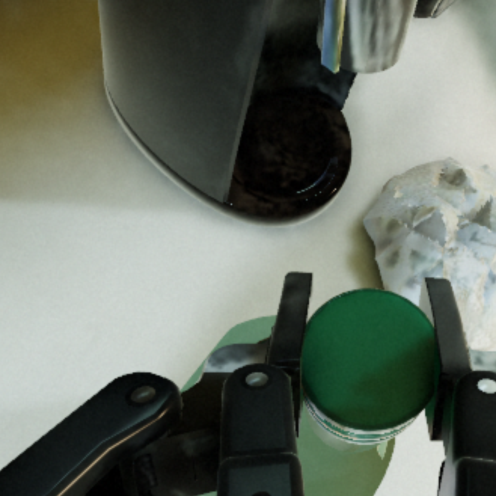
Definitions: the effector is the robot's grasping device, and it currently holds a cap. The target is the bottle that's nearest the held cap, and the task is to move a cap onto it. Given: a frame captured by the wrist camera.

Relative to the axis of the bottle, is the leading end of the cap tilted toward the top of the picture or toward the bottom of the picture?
Down

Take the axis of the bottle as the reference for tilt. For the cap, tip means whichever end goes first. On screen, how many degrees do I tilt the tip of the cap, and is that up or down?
10°, up
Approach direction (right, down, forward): [-0.34, 0.33, 0.88]
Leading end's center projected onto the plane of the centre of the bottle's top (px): [359, 382]
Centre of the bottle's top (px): [353, 399]
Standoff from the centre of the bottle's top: 0.44 cm
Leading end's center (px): [364, 379]
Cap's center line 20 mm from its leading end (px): [369, 358]

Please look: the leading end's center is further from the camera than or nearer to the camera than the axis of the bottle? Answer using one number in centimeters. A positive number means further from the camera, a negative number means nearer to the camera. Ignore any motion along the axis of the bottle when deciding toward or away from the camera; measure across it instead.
+0.32

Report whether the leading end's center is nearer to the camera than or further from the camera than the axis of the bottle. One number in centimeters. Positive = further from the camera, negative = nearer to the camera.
+0.32
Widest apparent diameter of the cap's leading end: 126 px
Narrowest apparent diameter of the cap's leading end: 124 px

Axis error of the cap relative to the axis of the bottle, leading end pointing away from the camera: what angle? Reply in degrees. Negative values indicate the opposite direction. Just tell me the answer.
+12

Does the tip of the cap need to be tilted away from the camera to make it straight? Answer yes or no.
no
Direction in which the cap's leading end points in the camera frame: [-0.08, 0.40, 0.91]
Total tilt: 16°
